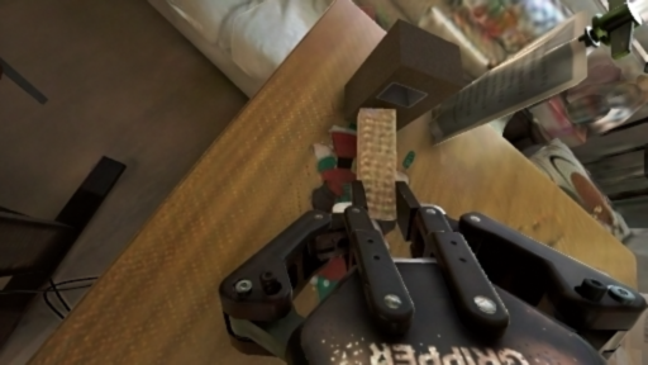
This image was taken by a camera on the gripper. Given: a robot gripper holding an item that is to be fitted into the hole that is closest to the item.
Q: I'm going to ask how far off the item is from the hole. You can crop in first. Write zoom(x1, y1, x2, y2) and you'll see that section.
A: zoom(260, 50, 450, 240)
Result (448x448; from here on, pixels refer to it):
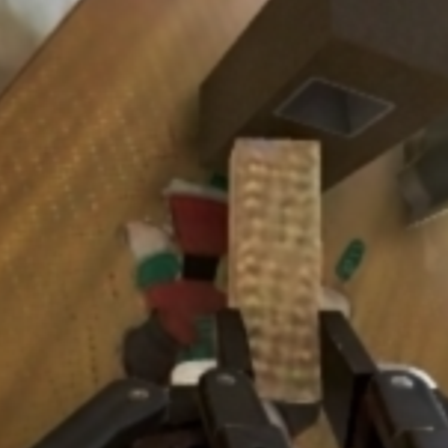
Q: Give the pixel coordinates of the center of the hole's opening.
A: (333, 109)
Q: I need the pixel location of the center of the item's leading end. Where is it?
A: (272, 149)
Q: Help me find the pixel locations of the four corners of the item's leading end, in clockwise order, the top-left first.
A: (235, 137), (319, 139), (306, 161), (229, 159)
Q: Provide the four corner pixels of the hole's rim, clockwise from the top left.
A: (277, 113), (314, 79), (391, 105), (350, 136)
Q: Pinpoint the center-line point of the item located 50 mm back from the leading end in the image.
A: (273, 313)
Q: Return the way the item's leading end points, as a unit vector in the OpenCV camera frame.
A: [0.03, -0.98, 0.17]
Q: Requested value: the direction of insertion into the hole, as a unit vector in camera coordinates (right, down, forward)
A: [0.04, -0.96, 0.27]
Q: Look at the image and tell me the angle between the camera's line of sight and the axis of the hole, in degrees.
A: 56°
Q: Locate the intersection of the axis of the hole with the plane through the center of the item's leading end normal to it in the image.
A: (334, 131)
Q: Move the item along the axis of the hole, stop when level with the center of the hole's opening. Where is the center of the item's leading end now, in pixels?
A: (272, 129)
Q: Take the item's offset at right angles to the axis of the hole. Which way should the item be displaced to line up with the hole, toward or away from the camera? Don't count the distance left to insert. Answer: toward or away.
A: toward
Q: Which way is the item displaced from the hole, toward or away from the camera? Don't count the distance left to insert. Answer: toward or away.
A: away
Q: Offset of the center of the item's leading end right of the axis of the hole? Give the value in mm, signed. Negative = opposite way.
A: -17.8
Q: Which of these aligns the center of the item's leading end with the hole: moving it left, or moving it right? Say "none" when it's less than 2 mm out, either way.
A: right
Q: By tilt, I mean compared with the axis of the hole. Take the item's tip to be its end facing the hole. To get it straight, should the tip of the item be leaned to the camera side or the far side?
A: Lean it 6° to the far side.
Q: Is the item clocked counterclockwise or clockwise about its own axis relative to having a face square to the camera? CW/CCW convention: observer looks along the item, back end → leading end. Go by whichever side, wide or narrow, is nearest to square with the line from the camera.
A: clockwise
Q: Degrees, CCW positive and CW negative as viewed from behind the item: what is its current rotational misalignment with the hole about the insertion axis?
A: 23°
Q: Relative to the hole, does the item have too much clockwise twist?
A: No.
